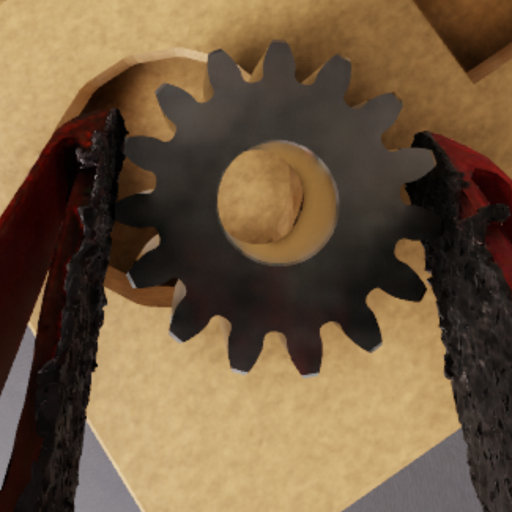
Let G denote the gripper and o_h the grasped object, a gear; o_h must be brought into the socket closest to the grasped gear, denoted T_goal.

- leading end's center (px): (256, 196)
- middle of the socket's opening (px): (173, 175)
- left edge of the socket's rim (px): (45, 175)
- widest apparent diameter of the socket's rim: 260 px
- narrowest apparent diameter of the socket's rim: 254 px
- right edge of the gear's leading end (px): (386, 196)
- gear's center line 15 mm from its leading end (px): (267, 199)
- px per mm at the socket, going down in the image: 5.8
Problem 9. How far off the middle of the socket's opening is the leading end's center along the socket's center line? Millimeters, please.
Can't tell exactly from nearly end-on: probably 0 to 10 mm. A side view would settle it.
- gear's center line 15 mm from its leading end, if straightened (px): (266, 207)
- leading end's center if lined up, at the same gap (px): (172, 178)
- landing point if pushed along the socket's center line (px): (253, 193)
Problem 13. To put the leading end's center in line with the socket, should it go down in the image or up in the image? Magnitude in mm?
2.9 mm up
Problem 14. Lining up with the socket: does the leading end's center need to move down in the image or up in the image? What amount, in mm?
2.9 mm up
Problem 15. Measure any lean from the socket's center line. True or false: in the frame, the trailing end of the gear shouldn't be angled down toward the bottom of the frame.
False
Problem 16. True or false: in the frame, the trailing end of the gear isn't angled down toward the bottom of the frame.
True
